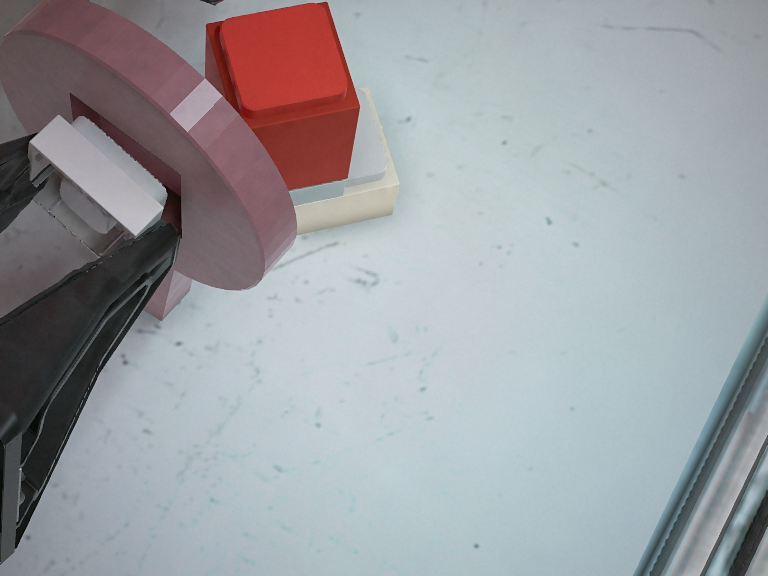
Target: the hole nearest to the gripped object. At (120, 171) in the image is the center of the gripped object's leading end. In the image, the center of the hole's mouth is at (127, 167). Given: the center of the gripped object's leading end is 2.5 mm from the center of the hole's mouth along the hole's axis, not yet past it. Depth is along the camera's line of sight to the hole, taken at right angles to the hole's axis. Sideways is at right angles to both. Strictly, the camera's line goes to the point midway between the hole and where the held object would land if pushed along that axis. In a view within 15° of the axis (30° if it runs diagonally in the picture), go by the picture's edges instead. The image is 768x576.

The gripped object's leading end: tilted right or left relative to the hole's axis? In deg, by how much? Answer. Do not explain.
1° right
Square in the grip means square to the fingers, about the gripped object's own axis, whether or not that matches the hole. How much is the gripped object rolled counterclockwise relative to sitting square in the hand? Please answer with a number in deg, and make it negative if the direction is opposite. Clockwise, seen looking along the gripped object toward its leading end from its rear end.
-10
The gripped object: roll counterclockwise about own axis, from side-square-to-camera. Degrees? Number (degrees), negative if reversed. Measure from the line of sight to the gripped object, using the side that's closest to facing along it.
11
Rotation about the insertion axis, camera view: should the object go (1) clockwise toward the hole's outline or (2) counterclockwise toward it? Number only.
2
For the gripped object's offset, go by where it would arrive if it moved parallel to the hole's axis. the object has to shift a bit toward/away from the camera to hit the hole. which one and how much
away, 1.5 mm
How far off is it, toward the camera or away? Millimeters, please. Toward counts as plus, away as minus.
+1.5 mm
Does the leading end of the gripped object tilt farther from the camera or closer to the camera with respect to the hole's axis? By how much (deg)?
1° closer
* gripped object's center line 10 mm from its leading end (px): (90, 200)
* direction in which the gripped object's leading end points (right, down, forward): [0.62, -0.69, 0.37]
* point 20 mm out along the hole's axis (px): (69, 226)
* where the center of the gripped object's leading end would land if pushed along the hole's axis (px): (127, 164)
